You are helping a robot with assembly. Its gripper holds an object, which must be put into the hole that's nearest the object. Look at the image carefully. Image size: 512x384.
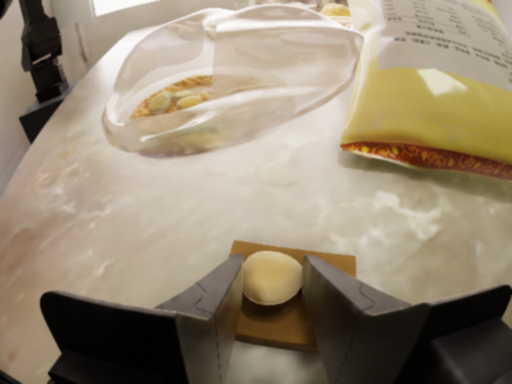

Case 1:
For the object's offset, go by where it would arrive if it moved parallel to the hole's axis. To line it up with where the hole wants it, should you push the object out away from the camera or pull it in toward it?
Pull in

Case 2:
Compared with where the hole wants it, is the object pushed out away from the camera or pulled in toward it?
Pushed out

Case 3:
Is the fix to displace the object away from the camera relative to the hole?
No

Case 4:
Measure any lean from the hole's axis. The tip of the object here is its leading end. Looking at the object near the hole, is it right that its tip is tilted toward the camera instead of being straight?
Yes

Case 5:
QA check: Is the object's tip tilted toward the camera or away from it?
The tip is tilted 9.6° toward the camera.
